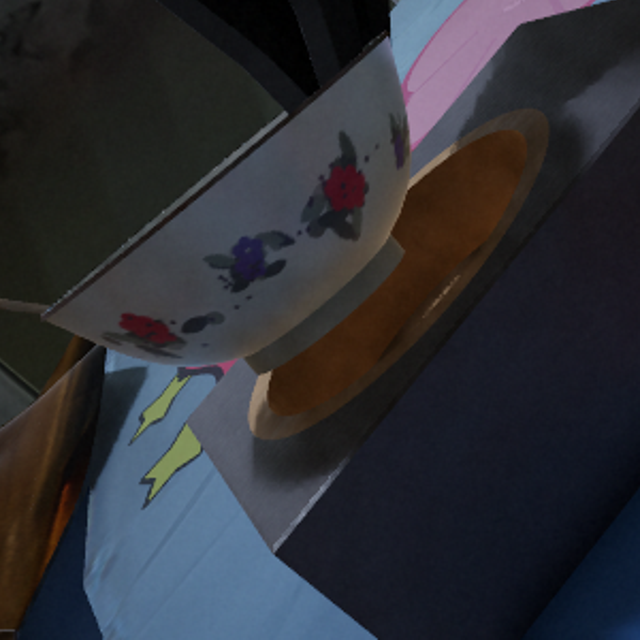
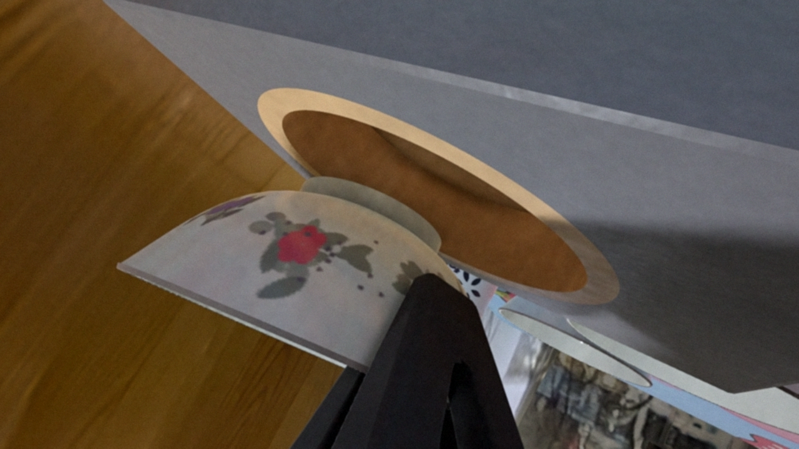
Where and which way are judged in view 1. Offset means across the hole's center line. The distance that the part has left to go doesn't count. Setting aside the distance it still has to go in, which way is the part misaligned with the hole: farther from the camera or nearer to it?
Nearer
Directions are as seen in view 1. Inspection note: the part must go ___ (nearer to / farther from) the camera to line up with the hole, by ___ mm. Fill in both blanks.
Farther from, 6.5 mm
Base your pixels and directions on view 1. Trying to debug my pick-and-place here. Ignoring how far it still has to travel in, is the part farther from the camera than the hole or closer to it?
Closer
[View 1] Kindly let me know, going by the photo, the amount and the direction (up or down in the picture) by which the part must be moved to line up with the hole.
Up, 15.3 mm
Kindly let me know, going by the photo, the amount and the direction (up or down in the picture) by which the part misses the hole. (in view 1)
Down, 15.3 mm
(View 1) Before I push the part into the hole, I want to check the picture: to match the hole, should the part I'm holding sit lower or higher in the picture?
higher
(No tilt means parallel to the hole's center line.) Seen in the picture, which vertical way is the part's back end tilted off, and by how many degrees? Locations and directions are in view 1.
Up, 9°
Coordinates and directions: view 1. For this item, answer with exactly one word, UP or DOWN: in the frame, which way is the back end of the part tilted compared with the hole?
UP
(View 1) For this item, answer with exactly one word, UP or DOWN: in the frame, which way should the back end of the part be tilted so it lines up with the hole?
DOWN
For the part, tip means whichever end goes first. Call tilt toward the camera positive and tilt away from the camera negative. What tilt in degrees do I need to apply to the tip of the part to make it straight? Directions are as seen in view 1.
-6°
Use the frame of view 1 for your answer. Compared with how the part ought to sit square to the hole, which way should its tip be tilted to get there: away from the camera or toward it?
Away from the camera
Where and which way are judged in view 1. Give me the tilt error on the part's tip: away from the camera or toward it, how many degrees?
Toward the camera, 6°
